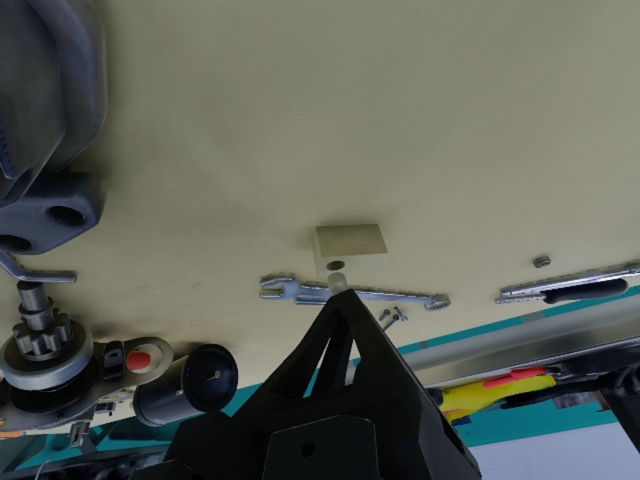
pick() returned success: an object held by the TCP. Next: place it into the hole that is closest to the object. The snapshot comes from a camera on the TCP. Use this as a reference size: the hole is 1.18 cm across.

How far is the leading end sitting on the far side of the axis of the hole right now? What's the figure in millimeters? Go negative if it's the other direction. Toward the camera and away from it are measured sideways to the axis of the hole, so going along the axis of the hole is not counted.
-0.3

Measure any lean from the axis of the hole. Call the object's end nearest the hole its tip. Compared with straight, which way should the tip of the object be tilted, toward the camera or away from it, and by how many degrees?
Toward the camera, 21°

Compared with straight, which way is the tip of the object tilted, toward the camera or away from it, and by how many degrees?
Away from the camera, 21°

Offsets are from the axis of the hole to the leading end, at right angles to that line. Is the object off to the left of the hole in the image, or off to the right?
It's off to the left.

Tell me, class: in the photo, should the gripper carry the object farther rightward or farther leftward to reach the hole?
It should carry it farther rightward.
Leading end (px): [336, 279]
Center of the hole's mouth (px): [335, 265]
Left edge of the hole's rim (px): [326, 267]
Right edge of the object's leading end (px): [345, 277]
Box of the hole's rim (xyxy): [325, 260, 345, 270]
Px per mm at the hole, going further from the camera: 0.8
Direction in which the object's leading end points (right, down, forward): [-0.10, -0.56, 0.82]
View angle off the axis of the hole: 61°
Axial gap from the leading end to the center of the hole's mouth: 9.1 mm
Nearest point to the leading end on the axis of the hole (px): [338, 279]
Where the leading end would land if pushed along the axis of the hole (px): [333, 265]
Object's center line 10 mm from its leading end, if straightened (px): [339, 294]
